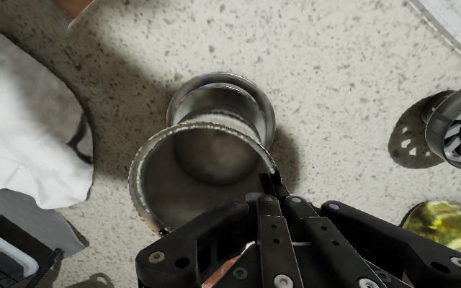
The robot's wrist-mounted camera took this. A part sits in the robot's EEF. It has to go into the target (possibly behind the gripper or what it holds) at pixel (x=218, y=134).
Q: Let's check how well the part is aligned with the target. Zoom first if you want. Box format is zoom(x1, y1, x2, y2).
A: zoom(120, 40, 310, 230)
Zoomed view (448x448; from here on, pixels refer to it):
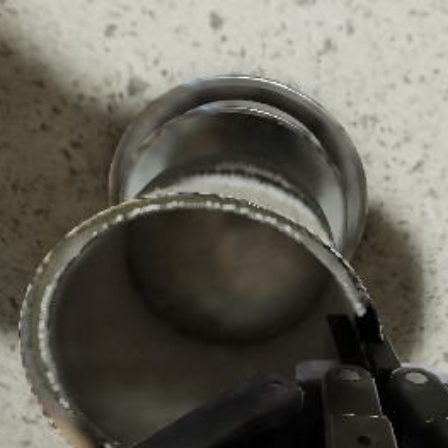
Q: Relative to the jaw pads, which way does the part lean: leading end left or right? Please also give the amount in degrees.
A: right, 2°
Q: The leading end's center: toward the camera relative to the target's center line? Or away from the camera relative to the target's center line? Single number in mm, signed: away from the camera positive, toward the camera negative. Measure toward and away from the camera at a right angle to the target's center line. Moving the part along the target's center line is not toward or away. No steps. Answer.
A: -1
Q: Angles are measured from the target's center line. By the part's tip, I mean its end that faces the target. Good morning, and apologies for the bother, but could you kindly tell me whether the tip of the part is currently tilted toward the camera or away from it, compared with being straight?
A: Away
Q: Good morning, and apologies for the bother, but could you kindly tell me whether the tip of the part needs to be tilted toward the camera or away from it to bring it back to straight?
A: Toward
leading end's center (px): x=228, y=254
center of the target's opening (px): x=233, y=222
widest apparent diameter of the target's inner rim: 221 px
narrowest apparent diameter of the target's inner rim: 197 px
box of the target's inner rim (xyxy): [124, 111, 343, 312]
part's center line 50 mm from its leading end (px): x=213, y=313
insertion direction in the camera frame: [0.05, -0.47, 0.88]
